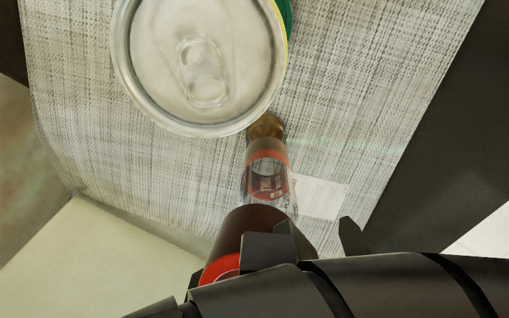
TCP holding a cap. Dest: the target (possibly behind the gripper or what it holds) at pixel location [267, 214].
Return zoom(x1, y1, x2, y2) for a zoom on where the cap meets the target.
zoom(180, 170, 320, 310)
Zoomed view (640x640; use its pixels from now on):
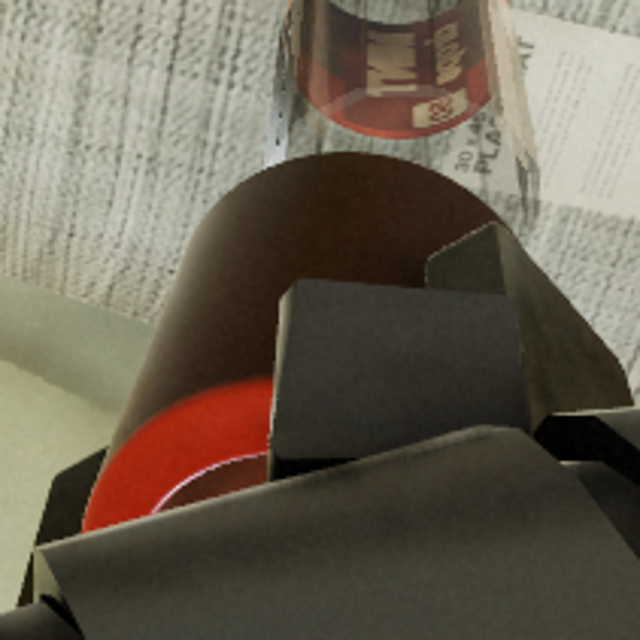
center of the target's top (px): [401, 201]
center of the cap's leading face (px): [358, 319]
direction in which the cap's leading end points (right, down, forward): [0.12, -0.30, 0.95]
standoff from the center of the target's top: 21 mm
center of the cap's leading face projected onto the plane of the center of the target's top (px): [361, 194]
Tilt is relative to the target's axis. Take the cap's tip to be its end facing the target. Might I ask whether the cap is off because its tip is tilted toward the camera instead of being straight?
No
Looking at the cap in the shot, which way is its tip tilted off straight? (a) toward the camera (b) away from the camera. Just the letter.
b
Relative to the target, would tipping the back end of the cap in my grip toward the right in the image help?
Yes
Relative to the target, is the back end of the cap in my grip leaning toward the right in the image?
No
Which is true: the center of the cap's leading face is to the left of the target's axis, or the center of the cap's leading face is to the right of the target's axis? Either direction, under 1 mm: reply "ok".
left
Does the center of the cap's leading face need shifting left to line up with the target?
no
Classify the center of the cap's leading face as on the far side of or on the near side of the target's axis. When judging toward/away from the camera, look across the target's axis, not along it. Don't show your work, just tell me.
near side
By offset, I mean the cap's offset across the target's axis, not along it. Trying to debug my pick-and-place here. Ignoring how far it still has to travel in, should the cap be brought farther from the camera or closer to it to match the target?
Farther
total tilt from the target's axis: 11°
